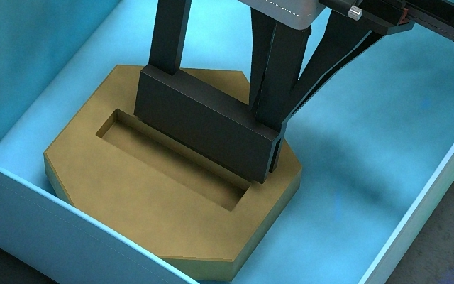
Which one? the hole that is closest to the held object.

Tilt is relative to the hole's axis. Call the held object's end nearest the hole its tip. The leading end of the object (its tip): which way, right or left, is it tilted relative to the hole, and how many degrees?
Left, 7°
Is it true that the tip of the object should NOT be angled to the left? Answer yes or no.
yes
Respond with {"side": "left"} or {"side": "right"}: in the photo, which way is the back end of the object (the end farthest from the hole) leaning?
{"side": "right"}
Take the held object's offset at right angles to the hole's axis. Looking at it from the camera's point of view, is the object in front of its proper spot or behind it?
behind
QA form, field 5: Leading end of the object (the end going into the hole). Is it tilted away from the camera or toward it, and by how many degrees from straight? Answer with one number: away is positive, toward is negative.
-12°
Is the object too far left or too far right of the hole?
right
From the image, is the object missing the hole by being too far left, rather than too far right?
No
